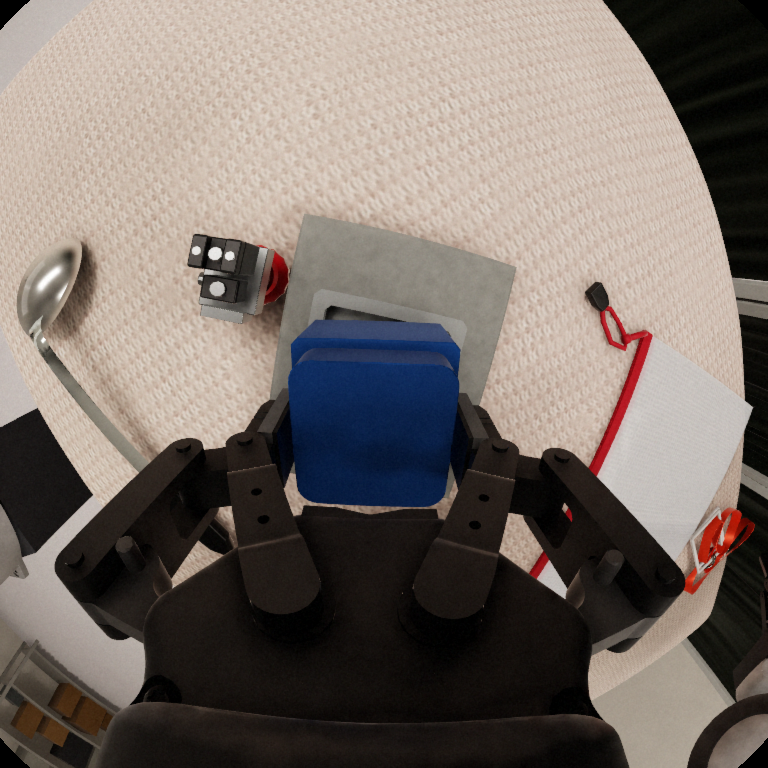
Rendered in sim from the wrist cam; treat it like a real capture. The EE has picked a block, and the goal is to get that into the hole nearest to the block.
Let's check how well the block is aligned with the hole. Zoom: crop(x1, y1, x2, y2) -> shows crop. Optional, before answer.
crop(250, 270, 500, 520)
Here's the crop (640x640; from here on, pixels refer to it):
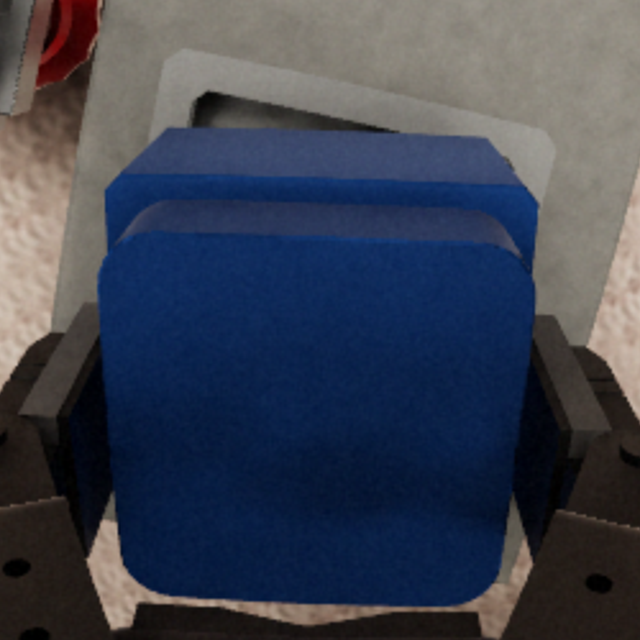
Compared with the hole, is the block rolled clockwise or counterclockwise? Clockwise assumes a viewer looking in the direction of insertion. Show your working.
Across its leading end, its midline runs from (160, 291) to (484, 302)
Matched to the hole, that would run from (162, 262) to (479, 331)
So it's rolled about 11° counterclockwise
Final answer: Counterclockwise
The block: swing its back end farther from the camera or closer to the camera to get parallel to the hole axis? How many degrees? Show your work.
Leading end at (322, 297)
50 mm back along its center line: (312, 432)
If it were straight, that would be at (340, 405)
The difference has a component of 23.3 px farther from the camera
At about 7.07 px/mm, that's 23.3 / 7.07 = 3.3 mm
Its back end leans asin(3.3 / 50) = 4° that way, so its leading end points closer to the camera
Final answer: Closer, 4 degrees
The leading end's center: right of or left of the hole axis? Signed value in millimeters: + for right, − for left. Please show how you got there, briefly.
Leading end at (322, 297), hole at (322, 288)
Gap along the axis ≈ 7.3 mm
Pushed straight in, it lands at (320, 286)
Its miss has a component of 2.1 px left
Scale that way ≈ 5.33 px/mm
Offset = 2.1 / 5.33 = 0.4 mm
Final answer: -0.4
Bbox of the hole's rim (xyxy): [135, 87, 520, 464]
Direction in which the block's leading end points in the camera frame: [0.00, -0.35, 0.94]
